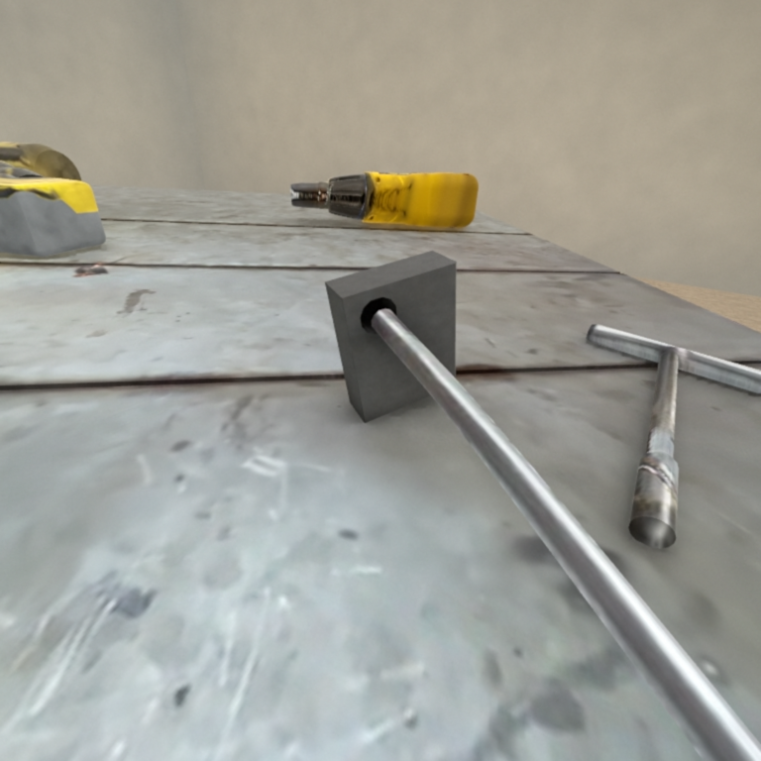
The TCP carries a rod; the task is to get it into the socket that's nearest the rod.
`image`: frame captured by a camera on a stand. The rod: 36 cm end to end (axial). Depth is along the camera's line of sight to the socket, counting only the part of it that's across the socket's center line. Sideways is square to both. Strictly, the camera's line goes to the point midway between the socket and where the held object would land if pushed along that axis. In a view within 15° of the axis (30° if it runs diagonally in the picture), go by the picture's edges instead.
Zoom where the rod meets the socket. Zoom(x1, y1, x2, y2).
zoom(330, 280, 430, 380)
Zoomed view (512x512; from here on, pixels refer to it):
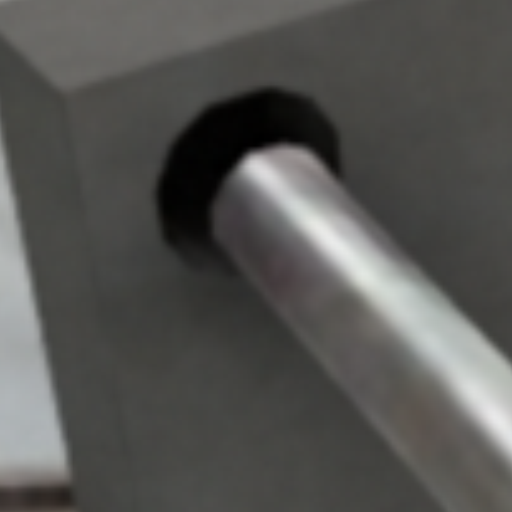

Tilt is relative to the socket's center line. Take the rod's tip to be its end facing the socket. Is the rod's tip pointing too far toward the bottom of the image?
No

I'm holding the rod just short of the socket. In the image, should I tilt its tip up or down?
Down
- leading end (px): (267, 200)
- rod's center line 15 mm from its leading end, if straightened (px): (365, 286)

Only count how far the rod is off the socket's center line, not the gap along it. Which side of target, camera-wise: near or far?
Far.

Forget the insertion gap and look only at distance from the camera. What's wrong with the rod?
Too far from the camera.
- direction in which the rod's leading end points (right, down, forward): [-0.42, -0.66, 0.63]
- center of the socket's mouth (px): (250, 184)

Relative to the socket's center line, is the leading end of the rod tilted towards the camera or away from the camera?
towards

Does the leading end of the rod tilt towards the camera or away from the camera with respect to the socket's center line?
towards
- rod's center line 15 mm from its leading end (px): (359, 322)
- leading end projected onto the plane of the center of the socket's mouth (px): (258, 192)
